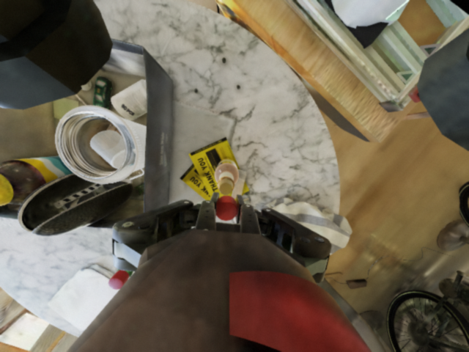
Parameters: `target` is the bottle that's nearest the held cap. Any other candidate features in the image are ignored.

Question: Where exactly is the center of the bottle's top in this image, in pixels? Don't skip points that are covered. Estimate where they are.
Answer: (225, 189)
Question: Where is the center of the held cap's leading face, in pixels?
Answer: (226, 204)
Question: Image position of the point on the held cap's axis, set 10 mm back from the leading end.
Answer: (226, 209)
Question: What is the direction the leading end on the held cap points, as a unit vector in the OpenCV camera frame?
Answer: [-0.03, -0.35, 0.93]
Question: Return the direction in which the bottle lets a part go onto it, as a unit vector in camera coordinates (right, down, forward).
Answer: [-0.04, -0.23, 0.97]
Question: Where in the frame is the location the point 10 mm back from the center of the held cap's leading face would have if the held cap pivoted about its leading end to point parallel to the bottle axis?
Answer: (226, 208)
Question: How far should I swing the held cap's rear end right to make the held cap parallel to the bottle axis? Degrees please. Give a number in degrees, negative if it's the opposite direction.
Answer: 0.3
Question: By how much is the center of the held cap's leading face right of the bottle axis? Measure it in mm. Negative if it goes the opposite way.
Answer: 1.9
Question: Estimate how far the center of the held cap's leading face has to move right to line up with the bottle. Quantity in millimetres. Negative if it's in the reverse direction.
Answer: -1.9
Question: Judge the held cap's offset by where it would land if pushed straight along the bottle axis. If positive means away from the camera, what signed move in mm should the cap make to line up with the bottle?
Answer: -7.1 mm
